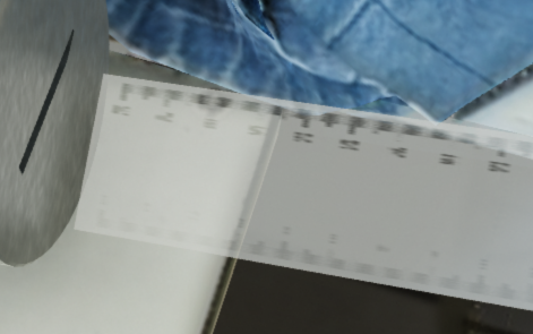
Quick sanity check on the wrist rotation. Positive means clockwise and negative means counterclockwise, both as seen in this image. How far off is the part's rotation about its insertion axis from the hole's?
-25°
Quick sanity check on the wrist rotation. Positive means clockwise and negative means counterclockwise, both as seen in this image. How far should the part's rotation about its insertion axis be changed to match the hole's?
25°
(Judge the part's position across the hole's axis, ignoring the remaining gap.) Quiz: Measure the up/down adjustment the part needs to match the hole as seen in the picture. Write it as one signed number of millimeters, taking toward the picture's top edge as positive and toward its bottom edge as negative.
+9.2 mm
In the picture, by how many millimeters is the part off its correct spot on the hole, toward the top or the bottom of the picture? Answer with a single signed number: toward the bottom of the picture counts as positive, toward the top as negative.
+9.2 mm
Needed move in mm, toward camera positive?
16.2 mm
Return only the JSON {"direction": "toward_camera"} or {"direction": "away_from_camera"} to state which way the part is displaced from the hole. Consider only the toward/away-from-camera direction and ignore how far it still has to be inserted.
{"direction": "away_from_camera"}
